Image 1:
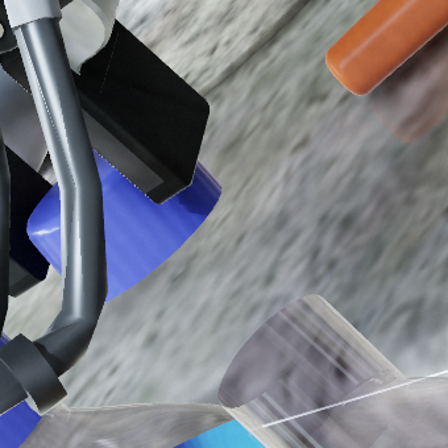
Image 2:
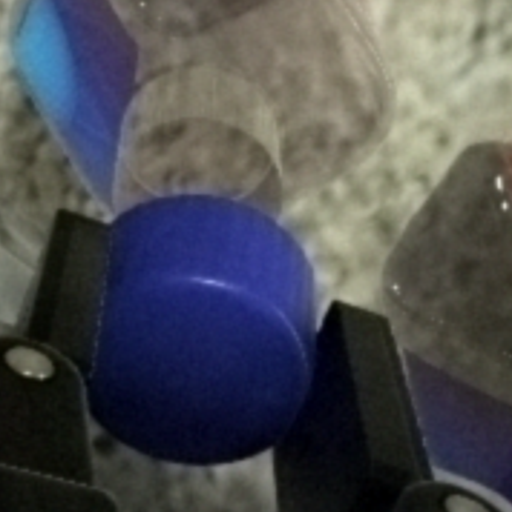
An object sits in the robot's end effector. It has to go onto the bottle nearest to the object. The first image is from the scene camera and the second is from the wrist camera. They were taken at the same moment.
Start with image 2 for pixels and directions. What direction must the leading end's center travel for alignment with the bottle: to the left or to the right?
left

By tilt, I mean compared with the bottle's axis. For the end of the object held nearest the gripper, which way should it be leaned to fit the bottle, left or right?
right

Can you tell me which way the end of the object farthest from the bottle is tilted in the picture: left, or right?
Left

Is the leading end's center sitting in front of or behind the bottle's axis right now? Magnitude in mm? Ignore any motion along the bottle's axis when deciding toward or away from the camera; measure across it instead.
0 mm

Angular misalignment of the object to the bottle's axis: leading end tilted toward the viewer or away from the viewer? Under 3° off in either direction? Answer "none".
toward
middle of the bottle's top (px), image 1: (272, 350)
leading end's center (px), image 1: (153, 244)
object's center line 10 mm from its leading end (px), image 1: (114, 201)
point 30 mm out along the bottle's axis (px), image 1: (151, 237)
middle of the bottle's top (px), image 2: (196, 195)
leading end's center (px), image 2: (198, 293)
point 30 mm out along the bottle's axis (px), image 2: (193, 298)
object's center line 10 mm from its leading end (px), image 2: (192, 341)
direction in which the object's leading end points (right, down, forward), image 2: [0.16, -0.41, 0.90]
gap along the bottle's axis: 29 mm
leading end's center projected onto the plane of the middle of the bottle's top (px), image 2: (200, 193)
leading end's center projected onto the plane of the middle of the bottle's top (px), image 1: (269, 354)
